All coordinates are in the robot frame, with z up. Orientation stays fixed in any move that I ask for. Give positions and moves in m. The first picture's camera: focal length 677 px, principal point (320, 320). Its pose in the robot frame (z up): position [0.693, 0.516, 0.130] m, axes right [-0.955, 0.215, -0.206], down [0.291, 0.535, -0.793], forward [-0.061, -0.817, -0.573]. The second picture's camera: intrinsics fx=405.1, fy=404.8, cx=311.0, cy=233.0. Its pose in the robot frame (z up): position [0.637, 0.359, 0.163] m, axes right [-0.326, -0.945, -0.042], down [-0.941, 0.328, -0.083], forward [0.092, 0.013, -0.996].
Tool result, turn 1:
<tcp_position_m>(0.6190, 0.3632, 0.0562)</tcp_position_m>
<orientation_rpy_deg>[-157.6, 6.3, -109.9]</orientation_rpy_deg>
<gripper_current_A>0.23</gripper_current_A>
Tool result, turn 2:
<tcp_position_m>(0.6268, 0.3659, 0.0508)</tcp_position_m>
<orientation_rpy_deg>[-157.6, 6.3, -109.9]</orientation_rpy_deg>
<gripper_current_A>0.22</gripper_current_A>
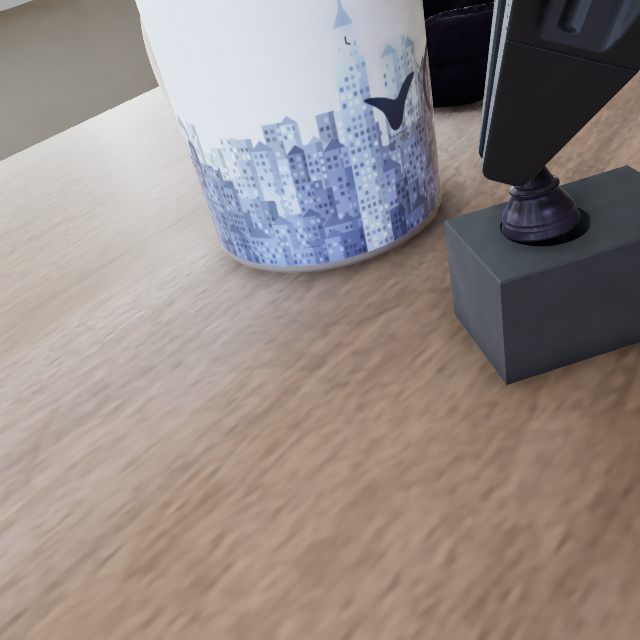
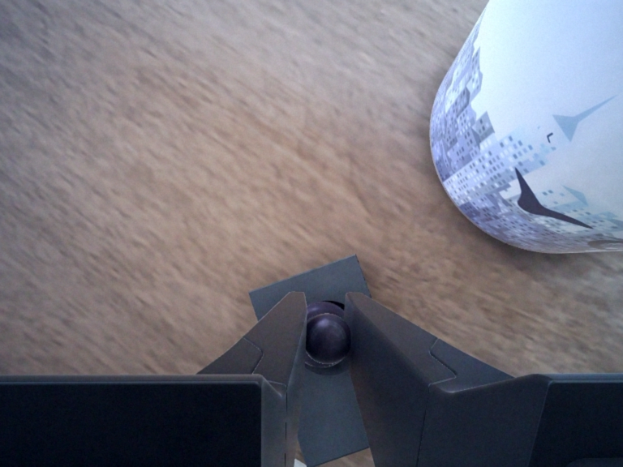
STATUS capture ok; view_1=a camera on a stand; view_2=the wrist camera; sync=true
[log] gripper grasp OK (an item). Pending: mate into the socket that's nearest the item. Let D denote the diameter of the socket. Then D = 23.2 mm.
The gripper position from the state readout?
(0.6268, 0.3659, 0.0508)

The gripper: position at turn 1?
(0.6190, 0.3632, 0.0562)

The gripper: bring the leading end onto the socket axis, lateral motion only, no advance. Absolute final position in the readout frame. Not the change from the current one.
(0.6248, 0.3645, 0.0508)
